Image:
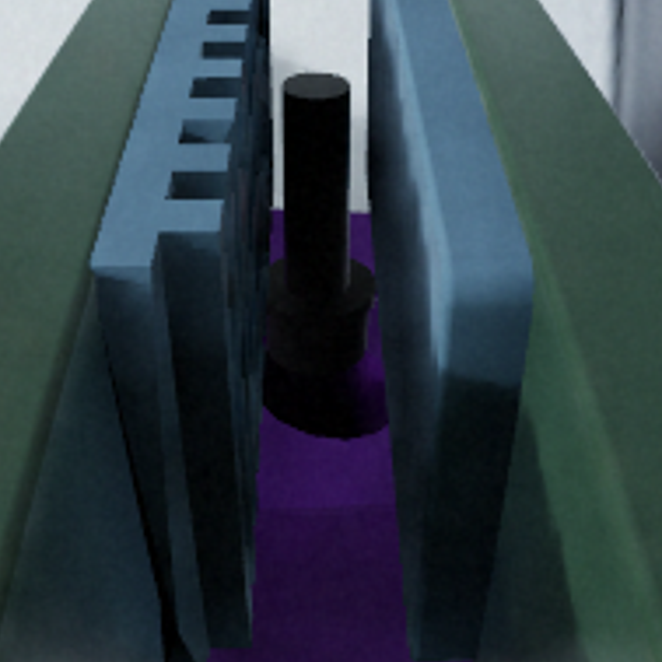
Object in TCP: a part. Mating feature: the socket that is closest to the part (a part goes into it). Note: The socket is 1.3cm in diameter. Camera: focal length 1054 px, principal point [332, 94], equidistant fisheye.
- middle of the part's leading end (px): [316, 343]
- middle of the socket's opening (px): [326, 385]
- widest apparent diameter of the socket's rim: 153 px
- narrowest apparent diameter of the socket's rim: 98 px
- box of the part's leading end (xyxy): [266, 315, 366, 375]
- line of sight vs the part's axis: 53°
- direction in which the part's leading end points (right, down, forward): [-0.01, 0.92, 0.40]
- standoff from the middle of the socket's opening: 4.3 mm
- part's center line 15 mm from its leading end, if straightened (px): [357, 191]
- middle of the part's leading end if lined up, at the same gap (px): [337, 347]
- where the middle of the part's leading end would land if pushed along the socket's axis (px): [306, 381]

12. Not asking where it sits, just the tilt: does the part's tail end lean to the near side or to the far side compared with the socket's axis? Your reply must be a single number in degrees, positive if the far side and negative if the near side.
1

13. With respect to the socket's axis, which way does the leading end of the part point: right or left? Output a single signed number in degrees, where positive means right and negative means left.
12

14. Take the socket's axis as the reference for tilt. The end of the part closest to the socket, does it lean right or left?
It leans right.

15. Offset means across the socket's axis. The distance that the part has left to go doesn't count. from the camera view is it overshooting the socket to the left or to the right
to the left

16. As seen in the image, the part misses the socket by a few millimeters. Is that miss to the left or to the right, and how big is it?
To the left, 1.7 mm
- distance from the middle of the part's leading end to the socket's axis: 1.7 mm
